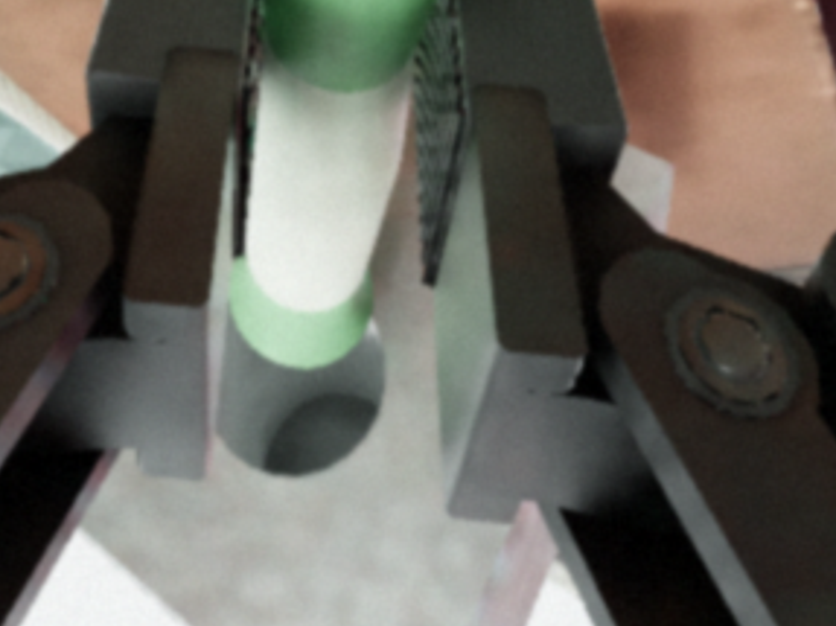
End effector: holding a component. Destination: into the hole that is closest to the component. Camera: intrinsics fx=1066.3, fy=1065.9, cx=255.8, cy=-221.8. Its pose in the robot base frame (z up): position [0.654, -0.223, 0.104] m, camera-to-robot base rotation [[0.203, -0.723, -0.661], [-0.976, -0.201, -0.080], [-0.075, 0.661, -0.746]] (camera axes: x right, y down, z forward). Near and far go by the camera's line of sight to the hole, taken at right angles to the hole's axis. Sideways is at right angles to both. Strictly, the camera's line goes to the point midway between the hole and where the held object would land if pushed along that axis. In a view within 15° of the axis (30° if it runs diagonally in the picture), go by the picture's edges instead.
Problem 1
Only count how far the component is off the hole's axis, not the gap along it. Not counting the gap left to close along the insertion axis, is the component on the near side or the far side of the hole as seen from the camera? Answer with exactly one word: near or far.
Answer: far

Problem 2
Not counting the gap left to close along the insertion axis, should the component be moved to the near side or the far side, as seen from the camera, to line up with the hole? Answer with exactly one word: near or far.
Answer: near

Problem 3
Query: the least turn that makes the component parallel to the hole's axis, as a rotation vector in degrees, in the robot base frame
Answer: [-1, 2, 13]

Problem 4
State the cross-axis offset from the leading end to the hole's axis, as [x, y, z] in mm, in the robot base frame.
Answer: [-0.3, 0.8, 6.1]

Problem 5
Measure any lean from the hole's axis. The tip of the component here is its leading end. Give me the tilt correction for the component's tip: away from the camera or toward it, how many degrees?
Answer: Toward the camera, 7°

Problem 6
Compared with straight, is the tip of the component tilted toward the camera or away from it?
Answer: The tip is tilted 7° away from the camera.

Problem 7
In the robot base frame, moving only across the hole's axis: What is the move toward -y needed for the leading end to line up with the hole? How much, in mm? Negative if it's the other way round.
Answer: -0.8

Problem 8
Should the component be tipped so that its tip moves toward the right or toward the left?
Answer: Its tip should move toward the right.

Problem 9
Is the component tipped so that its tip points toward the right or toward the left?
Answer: Its tip points toward the left.

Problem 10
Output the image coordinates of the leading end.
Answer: (299, 296)

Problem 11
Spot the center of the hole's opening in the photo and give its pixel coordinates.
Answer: (293, 369)

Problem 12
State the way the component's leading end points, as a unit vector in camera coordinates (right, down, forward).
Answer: [-0.03, 0.73, 0.69]

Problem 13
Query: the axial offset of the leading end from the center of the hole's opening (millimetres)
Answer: 2.9

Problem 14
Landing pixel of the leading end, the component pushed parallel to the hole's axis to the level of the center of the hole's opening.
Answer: (304, 308)

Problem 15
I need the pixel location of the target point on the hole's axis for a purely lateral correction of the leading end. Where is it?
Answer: (288, 358)

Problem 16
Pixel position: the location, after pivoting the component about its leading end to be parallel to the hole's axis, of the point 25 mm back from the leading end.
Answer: (255, 175)

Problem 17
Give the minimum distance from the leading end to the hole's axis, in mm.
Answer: 6.1
